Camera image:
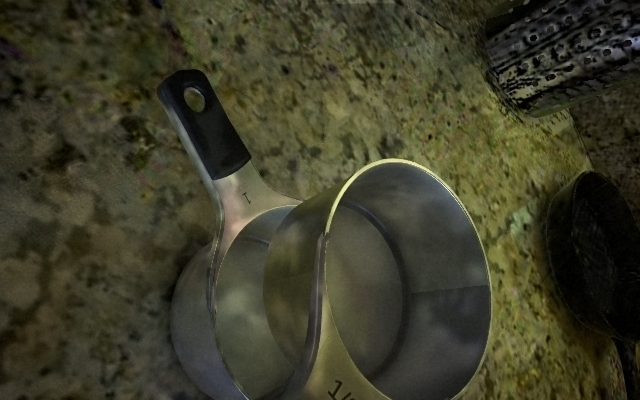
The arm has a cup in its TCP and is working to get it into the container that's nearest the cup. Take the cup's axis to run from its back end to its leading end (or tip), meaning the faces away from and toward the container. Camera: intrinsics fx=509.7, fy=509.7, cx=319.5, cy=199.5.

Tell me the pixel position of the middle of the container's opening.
(308, 306)
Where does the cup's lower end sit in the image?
(340, 289)
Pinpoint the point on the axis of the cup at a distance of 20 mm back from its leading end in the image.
(383, 283)
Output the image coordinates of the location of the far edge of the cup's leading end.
(403, 279)
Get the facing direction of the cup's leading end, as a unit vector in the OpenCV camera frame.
[-0.62, 0.23, 0.75]
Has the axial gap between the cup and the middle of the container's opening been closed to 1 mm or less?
no
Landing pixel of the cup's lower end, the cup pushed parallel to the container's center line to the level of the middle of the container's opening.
(279, 301)
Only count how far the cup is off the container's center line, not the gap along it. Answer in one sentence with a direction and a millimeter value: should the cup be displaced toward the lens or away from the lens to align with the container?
It should be displaced 14 mm away from the lens.
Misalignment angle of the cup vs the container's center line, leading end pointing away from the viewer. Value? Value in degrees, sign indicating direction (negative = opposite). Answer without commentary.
+1.3
